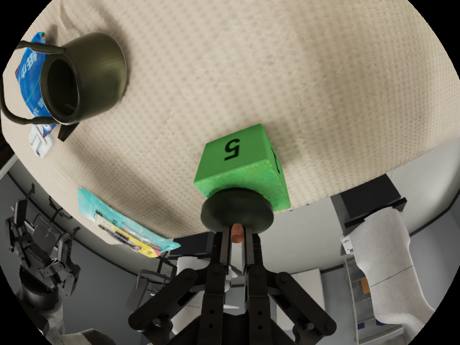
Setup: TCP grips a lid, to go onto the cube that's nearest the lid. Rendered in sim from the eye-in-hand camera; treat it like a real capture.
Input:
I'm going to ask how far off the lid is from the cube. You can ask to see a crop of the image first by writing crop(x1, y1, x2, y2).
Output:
crop(110, 90, 330, 310)
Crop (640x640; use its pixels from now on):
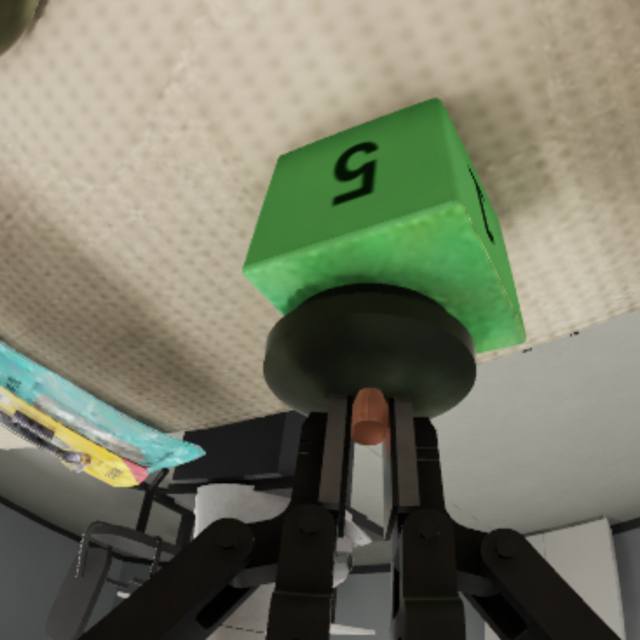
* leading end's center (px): (370, 342)
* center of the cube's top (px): (394, 313)
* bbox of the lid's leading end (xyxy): [284, 283, 457, 387]
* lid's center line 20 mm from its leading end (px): (369, 395)
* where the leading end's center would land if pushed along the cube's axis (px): (370, 338)
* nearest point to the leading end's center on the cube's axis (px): (394, 317)
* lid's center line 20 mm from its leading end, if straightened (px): (368, 395)
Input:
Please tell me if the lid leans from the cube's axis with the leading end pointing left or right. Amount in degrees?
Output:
0.9° left
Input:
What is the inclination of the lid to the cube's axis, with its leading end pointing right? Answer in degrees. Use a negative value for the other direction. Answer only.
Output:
-0.9
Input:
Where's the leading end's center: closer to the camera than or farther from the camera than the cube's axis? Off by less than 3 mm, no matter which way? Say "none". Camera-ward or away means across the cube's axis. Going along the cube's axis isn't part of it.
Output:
farther
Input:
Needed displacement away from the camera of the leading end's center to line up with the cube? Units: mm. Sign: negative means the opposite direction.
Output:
-12.9
